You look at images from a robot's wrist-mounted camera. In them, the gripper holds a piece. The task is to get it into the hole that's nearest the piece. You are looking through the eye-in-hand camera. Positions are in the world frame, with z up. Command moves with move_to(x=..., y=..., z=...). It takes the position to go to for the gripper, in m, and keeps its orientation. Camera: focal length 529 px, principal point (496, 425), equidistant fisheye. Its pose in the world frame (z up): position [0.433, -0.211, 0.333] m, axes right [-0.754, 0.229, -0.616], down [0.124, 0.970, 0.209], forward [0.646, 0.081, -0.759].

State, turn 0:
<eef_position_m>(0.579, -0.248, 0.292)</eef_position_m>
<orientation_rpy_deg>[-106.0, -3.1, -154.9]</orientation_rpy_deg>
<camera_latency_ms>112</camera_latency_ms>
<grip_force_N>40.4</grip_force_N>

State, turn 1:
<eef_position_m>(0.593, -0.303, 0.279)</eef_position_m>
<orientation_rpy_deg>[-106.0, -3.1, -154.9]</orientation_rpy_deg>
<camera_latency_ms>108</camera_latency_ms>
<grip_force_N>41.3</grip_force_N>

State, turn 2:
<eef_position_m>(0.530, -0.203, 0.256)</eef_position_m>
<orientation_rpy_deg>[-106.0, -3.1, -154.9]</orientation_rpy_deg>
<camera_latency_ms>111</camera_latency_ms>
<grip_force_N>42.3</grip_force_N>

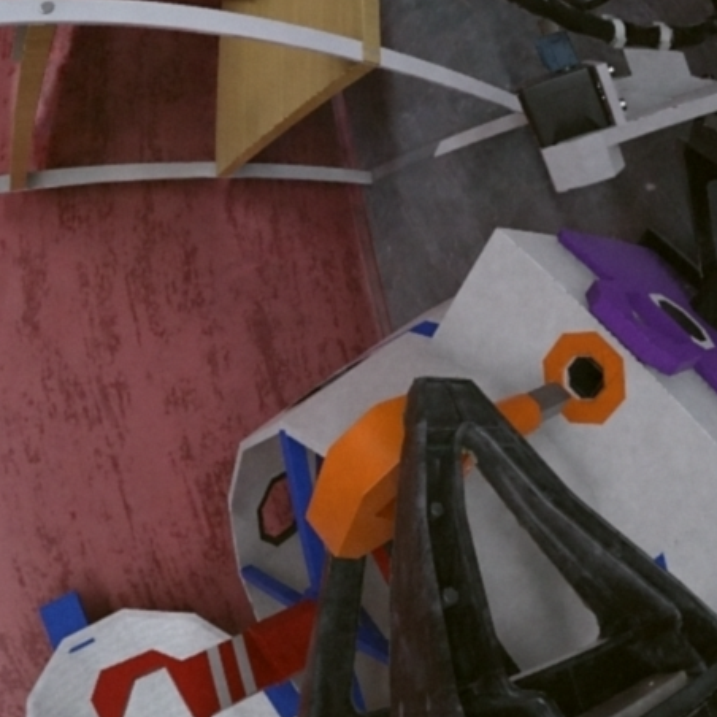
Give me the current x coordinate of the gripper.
0.530 m

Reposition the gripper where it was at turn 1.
move_to(x=0.593, y=-0.303, z=0.279)

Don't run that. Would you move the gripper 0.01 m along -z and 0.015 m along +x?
move_to(x=0.545, y=-0.203, z=0.246)

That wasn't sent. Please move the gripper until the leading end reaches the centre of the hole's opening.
move_to(x=0.528, y=-0.206, z=0.243)
